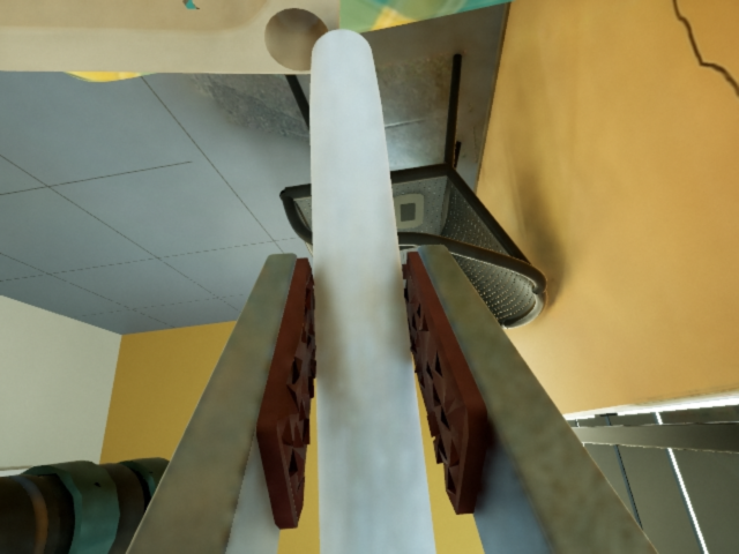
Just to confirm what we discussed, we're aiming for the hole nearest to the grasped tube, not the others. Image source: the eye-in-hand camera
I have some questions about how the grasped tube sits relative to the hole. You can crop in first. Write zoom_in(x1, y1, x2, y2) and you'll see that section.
zoom_in(190, 0, 550, 360)
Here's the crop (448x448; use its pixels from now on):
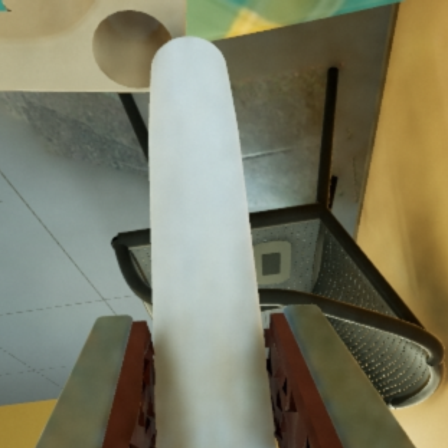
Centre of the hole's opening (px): (134, 51)
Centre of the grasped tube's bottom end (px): (189, 70)
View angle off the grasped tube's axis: 40 deg
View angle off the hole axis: 36 deg
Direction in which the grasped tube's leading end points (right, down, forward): [-0.08, -0.93, 0.35]
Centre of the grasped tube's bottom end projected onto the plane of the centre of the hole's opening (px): (188, 58)
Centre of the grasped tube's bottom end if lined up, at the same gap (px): (134, 64)

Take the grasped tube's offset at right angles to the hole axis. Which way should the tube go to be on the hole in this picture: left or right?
left

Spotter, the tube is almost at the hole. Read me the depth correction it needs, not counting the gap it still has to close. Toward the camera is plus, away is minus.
+1.2 mm

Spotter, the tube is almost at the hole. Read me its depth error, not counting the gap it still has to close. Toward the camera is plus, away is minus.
-1.2 mm

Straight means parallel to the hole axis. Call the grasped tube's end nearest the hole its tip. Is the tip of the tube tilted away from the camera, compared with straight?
No

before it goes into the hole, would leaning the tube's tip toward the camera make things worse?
yes
